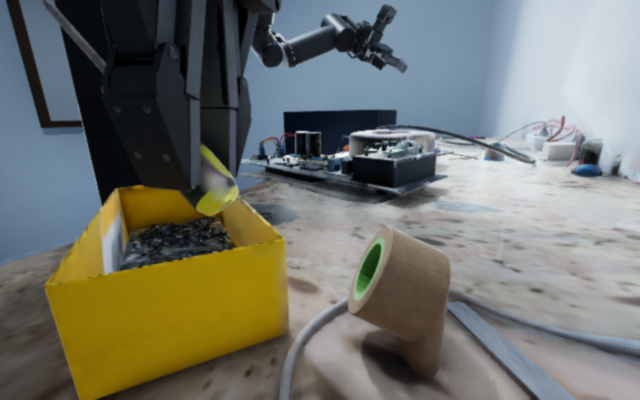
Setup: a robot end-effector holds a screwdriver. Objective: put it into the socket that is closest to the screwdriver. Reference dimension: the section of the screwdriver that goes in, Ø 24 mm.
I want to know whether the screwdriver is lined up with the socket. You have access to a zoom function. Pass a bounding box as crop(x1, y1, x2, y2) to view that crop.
crop(180, 80, 450, 350)
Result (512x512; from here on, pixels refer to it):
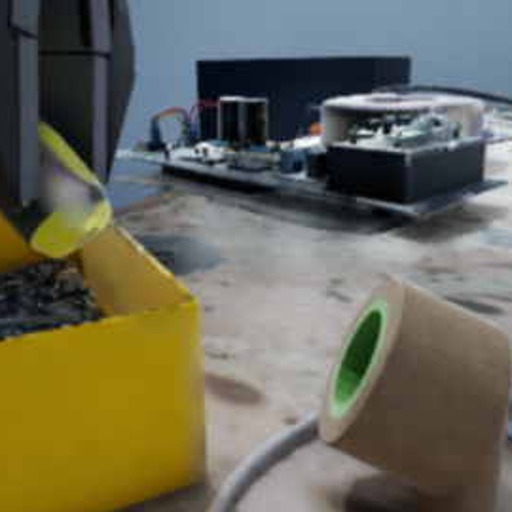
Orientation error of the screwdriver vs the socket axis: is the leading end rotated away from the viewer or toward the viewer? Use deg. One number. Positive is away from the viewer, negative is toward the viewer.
-2
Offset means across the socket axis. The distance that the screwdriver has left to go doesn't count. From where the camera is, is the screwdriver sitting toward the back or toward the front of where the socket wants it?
back
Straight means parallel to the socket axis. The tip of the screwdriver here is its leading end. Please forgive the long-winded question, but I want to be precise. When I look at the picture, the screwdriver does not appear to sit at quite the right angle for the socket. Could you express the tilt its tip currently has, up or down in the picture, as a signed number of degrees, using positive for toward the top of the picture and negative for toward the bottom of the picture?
-23°
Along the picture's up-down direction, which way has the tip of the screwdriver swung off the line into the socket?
Downward
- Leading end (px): [86, 237]
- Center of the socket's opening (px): [357, 356]
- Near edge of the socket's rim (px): [370, 362]
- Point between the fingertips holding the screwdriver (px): [24, 187]
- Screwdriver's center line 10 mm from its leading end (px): [60, 209]
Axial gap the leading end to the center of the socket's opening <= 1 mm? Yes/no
No
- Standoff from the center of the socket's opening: 75.5 mm
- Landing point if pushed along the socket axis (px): [351, 362]
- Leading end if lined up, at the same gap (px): [86, 229]
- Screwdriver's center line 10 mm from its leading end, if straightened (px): [50, 220]
